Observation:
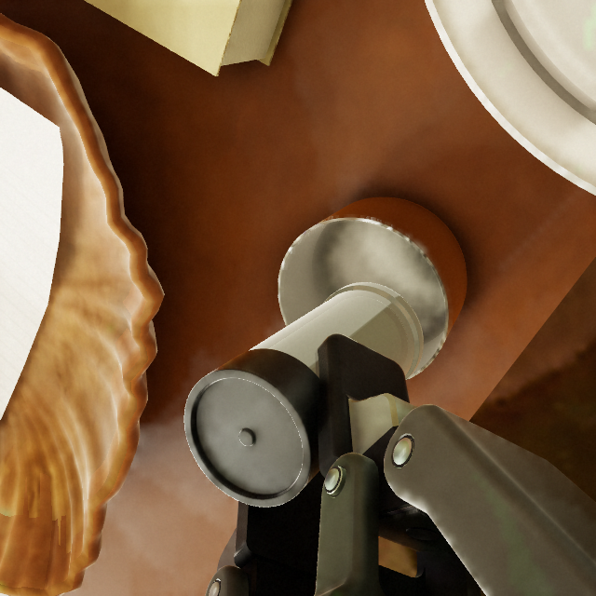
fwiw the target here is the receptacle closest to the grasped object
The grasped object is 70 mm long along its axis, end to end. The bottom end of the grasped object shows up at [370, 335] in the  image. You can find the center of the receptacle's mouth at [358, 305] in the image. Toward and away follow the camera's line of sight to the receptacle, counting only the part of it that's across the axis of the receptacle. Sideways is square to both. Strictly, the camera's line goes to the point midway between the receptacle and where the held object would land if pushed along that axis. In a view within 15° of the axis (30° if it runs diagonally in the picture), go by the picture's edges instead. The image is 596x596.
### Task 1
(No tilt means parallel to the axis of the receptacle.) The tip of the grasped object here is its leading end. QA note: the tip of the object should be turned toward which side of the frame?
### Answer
Left
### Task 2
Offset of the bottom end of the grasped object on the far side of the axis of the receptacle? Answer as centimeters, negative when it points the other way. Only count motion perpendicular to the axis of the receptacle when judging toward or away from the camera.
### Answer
0.4
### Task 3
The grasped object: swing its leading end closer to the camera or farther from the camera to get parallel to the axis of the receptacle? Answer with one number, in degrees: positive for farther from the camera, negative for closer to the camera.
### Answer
-4
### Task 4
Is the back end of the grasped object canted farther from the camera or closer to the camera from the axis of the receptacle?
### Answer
closer
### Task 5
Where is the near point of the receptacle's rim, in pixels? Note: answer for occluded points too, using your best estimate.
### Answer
[410, 243]
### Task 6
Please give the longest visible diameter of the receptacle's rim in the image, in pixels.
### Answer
177
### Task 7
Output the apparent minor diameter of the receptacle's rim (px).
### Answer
150
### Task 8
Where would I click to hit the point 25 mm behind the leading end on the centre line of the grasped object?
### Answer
[334, 365]
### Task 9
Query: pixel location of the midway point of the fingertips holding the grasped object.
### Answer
[321, 398]
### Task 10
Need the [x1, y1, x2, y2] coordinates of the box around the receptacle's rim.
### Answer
[279, 220, 445, 383]
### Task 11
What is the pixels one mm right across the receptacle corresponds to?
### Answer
3.4
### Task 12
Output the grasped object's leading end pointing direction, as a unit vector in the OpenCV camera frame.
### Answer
[0.47, -0.27, 0.84]
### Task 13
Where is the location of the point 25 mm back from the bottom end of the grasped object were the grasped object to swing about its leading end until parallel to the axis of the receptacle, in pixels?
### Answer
[338, 374]
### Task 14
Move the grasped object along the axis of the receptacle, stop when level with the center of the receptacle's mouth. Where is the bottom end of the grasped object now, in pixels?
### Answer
[373, 331]
